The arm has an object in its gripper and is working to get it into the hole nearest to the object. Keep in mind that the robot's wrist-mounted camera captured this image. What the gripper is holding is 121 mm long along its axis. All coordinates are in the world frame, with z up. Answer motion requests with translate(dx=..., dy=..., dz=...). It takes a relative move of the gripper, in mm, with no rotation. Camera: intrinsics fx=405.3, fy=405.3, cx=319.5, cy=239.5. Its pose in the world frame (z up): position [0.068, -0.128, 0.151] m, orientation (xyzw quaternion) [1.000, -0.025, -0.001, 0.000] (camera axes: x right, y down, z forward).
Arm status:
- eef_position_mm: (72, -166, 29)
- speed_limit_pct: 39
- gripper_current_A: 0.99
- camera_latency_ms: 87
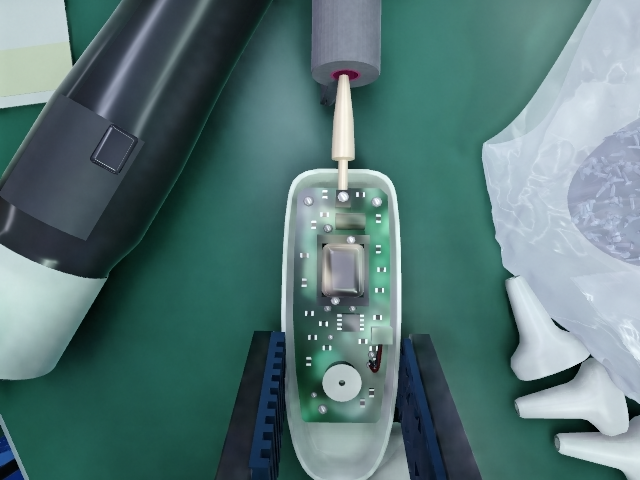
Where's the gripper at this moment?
(72, -166, 29)
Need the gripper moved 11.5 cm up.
translate(dx=0, dy=0, dz=115)
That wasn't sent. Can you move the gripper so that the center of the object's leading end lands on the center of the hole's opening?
translate(dx=1, dy=1, dz=-2)
